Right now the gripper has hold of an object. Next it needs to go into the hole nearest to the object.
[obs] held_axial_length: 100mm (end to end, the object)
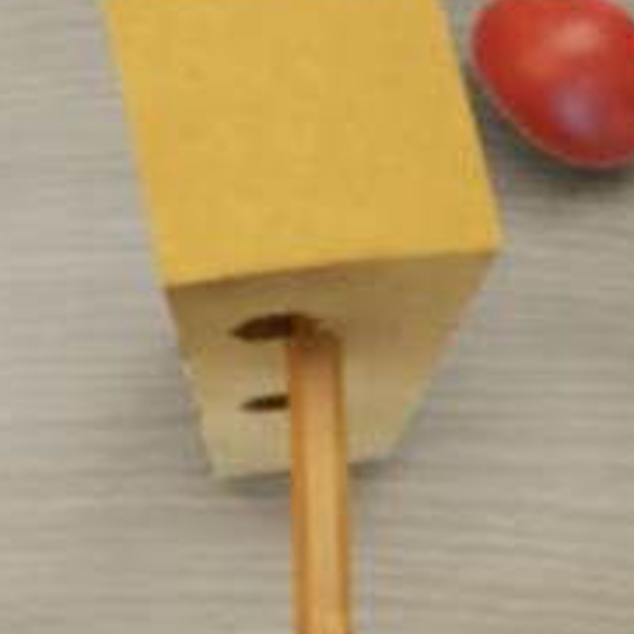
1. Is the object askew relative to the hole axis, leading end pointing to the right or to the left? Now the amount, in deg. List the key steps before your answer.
Leading end at [312, 334]
30 mm back along its center line: [322, 557]
If it were straight, that would be at [351, 555]
The difference has a component of 28.9 px to the left
At about 7.71 px/mm, that's 28.9 / 7.71 = 3.7 mm
Its tail end leans asin(3.7 / 30) = 7° that way, so its leading end points to the right
Answer: Right, 7 degrees
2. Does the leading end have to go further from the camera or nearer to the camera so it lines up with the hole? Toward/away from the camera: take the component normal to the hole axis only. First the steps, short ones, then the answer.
Leading end at [312, 334], hole at [275, 327]
Gap along the axis ≈ 0.5 mm
Pushed straight in, it lands at [312, 330]
Its miss has a component of 8.5 px further from the camera
Scale that way ≈ 1.99 px/mm
Offset = 8.5 / 1.99 = 4.3 mm
Answer: Nearer
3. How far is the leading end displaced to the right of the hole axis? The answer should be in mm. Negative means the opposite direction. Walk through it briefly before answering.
Leading end at [312, 334], hole at [275, 327]
Gap along the axis ≈ 0.5 mm
Pushed straight in, it lands at [312, 330]
Its miss has a component of 35.9 px to the right
Scale that way ≈ 7.76 px/mm
Offset = 35.9 / 7.76 = 4.6 mm
Answer: +4.6
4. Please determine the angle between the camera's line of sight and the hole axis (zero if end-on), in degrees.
75 degrees
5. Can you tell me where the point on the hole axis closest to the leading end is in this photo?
[275, 331]
